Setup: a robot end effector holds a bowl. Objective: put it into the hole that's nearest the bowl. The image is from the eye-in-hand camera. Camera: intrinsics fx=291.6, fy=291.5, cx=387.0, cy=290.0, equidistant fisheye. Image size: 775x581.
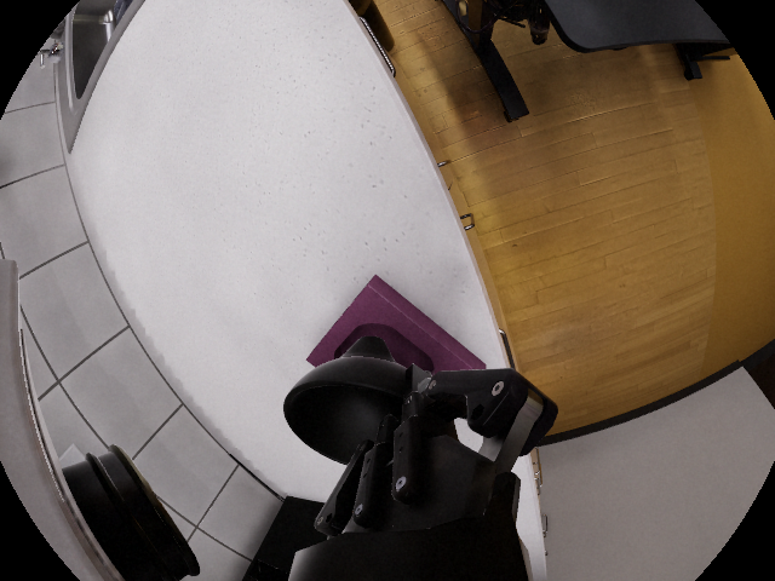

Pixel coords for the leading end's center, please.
(379, 376)
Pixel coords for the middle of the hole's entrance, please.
(382, 367)
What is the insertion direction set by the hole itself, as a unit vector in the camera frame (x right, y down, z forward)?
[0.25, -0.43, 0.87]
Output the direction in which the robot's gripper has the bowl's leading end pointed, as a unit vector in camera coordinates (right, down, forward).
[0.17, -0.50, 0.85]
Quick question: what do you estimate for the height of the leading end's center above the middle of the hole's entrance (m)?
0.0147
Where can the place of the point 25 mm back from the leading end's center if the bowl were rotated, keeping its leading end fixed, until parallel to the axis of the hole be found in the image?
(370, 396)
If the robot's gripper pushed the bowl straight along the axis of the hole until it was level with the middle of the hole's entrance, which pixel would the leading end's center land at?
(383, 365)
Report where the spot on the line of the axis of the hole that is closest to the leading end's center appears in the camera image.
(377, 378)
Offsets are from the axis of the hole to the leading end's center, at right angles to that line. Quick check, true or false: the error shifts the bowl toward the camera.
True
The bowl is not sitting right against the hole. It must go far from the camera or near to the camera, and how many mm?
Far from the camera, by 3.4 mm.
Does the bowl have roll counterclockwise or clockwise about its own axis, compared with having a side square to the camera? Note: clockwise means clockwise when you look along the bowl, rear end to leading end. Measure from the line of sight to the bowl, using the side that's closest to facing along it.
Clockwise
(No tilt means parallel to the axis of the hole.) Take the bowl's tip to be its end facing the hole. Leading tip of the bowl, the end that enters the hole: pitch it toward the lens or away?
Away
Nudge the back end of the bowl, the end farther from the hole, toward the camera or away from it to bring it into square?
Toward the camera
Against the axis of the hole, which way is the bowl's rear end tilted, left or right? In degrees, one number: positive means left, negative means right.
-6
